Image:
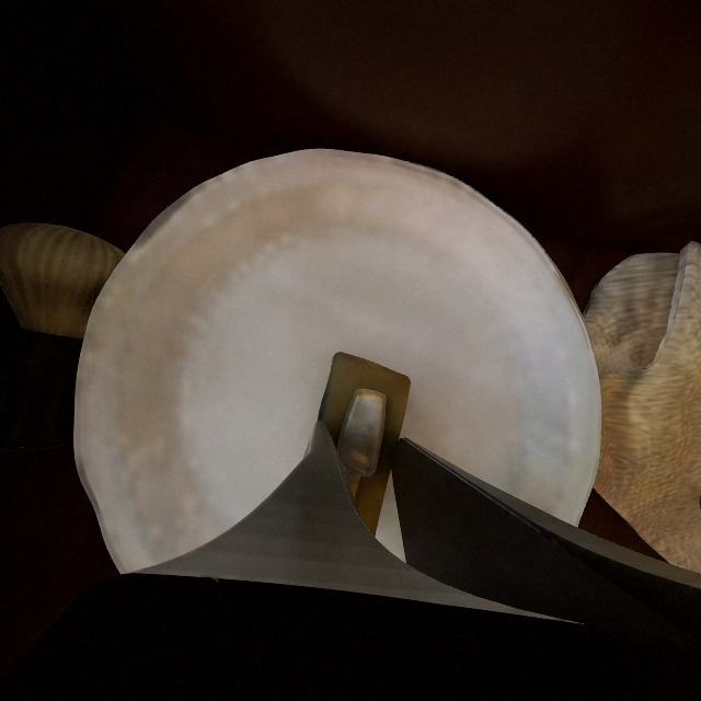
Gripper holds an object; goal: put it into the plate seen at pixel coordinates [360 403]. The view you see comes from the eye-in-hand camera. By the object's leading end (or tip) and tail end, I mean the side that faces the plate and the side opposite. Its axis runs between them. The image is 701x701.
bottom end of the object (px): [353, 450]
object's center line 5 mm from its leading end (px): [356, 455]
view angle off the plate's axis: 8.6°
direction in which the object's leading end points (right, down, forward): [-0.18, -0.06, 0.98]
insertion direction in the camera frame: [-0.10, 0.11, 0.99]
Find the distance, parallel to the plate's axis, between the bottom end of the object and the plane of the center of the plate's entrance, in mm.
Hard to tell when looking along the axis: roughly 22 to 38 mm. A look from the side would settle it.
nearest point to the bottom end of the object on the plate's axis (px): [369, 408]
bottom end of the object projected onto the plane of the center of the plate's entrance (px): [347, 438]
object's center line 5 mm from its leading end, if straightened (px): [354, 453]
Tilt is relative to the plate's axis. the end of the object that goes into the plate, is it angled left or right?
left
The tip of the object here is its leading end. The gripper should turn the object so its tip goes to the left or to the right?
So the tip goes to the right.
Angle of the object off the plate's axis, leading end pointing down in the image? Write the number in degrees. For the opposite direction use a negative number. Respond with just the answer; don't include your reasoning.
-9.6
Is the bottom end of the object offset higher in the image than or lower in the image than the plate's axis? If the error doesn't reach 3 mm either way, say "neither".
lower
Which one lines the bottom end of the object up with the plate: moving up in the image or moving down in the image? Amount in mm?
up, 16 mm
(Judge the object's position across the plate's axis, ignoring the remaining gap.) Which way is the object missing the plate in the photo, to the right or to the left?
It's missing it to the left.
